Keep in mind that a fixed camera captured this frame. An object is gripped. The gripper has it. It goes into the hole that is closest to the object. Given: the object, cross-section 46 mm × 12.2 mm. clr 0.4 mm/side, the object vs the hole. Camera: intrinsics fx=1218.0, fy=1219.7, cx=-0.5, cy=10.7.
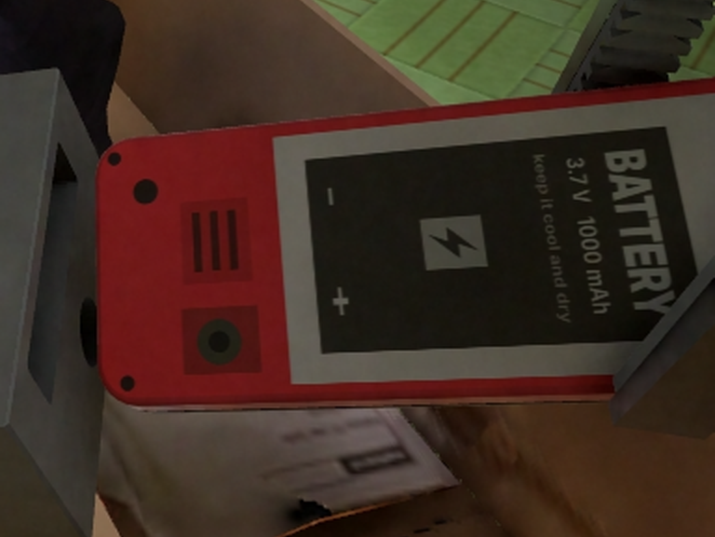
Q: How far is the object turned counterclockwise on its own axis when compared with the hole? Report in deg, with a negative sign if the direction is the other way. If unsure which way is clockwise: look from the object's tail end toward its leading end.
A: 21

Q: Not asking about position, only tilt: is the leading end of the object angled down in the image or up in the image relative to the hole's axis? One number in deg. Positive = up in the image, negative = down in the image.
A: 0

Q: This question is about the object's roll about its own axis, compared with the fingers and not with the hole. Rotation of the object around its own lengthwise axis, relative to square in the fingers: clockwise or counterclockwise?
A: counterclockwise

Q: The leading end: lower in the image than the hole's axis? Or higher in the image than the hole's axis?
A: lower

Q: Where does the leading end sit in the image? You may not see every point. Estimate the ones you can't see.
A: [104, 274]

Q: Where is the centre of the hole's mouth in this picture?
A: [54, 265]

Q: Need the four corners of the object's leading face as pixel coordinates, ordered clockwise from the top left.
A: [92, 154], [112, 173], [116, 398], [95, 388]

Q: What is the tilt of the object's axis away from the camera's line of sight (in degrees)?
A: 74

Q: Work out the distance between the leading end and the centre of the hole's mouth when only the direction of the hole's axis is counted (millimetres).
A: 7.8

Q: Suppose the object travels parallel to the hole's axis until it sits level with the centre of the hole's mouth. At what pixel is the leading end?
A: [62, 277]
